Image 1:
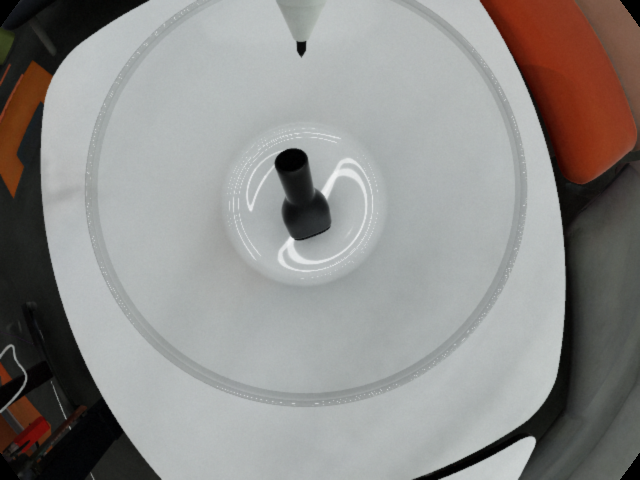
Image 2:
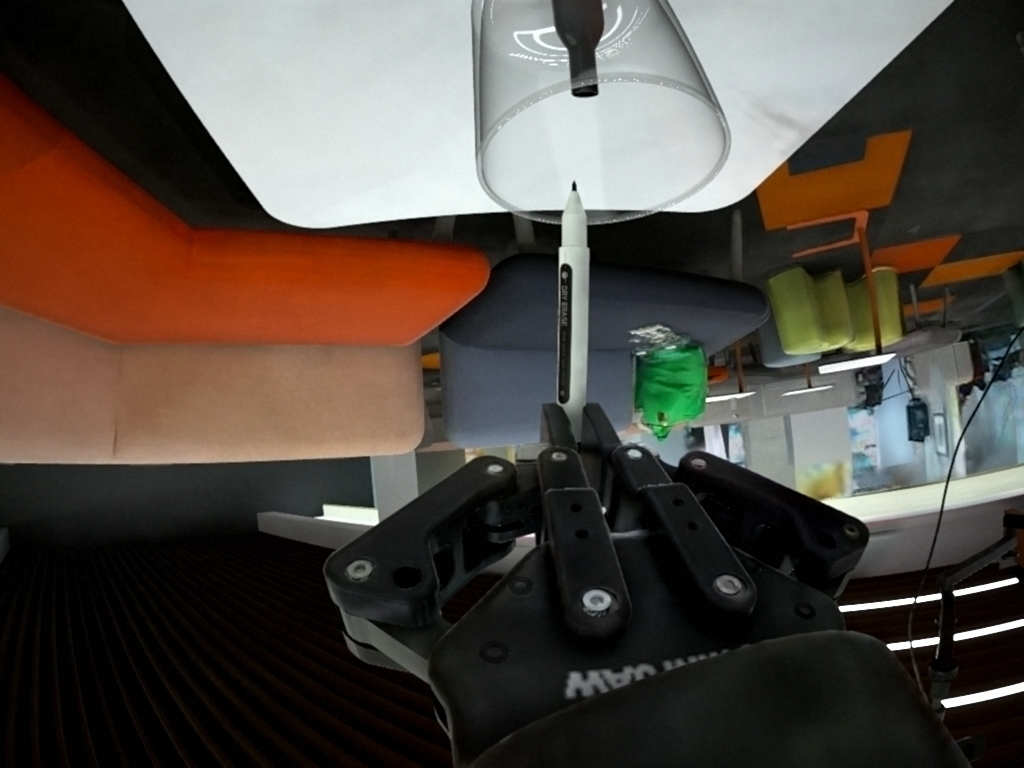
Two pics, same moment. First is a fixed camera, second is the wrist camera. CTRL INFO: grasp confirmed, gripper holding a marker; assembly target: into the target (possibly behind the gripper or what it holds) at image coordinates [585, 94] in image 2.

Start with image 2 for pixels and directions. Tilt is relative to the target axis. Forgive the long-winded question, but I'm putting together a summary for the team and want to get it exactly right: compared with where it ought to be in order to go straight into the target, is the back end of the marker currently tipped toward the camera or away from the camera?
Toward
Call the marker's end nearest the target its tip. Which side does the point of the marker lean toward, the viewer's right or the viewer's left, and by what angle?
The viewer's right, 3°
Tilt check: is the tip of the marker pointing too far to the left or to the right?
right
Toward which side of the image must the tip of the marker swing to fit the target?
Left
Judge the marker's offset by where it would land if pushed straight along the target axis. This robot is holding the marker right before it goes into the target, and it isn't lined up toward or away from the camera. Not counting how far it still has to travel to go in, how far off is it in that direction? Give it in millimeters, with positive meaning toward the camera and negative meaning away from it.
+6.2 mm
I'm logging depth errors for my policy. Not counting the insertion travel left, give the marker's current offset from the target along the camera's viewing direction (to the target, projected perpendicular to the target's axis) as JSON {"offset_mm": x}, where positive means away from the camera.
{"offset_mm": -6.2}
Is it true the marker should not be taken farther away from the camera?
No
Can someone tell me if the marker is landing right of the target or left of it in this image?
It's landing left of it.
